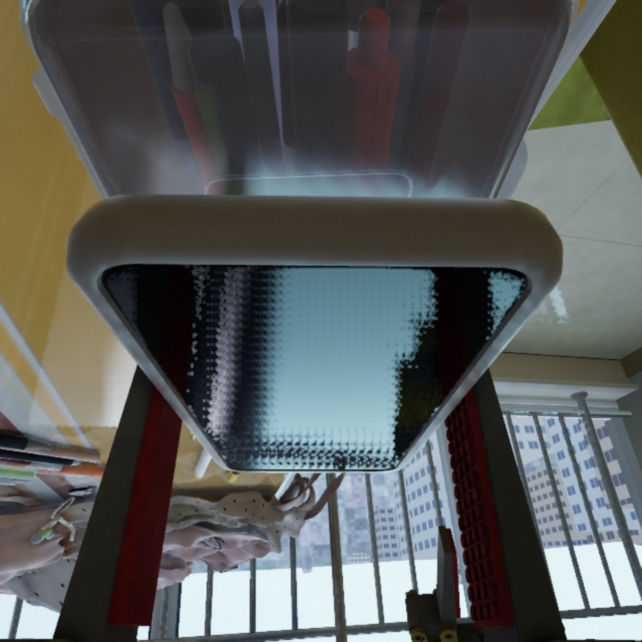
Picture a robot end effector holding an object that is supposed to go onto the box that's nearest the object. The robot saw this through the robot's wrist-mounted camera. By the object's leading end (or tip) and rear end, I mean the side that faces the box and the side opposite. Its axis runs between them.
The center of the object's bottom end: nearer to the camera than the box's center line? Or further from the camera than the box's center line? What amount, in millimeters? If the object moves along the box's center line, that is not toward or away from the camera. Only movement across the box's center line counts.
0.0 mm
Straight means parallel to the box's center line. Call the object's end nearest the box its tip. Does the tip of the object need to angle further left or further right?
Further left
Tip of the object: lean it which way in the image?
Left
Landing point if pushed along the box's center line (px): (311, 332)
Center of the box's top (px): (311, 332)
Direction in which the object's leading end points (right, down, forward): [0.00, -0.89, 0.46]
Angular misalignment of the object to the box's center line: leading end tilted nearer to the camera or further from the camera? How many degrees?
Nearer, 2°
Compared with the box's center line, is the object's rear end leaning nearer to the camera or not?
No
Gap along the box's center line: 15.3 mm
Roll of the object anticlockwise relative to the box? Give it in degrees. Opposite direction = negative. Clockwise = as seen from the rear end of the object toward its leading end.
-1
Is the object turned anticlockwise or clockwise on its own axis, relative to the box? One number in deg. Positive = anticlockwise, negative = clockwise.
-1
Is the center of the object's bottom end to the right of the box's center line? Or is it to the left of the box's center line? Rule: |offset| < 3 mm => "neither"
neither
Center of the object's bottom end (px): (313, 381)
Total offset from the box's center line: 0.2 mm
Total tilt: 4°
